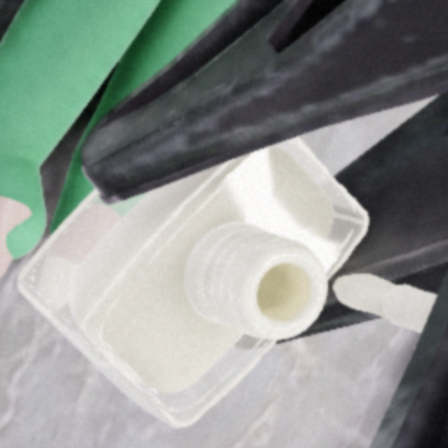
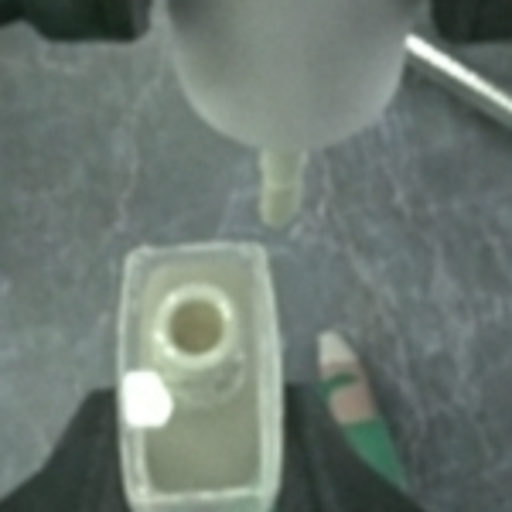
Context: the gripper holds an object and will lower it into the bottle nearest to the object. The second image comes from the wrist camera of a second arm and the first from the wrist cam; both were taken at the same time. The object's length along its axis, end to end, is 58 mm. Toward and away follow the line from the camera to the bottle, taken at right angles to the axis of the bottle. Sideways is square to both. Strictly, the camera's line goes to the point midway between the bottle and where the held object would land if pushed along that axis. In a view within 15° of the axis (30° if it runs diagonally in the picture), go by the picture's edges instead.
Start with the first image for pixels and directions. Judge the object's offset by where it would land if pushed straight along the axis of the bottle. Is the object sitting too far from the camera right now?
No

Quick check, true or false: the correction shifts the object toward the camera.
False

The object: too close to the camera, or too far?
Too close

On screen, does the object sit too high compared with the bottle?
Yes
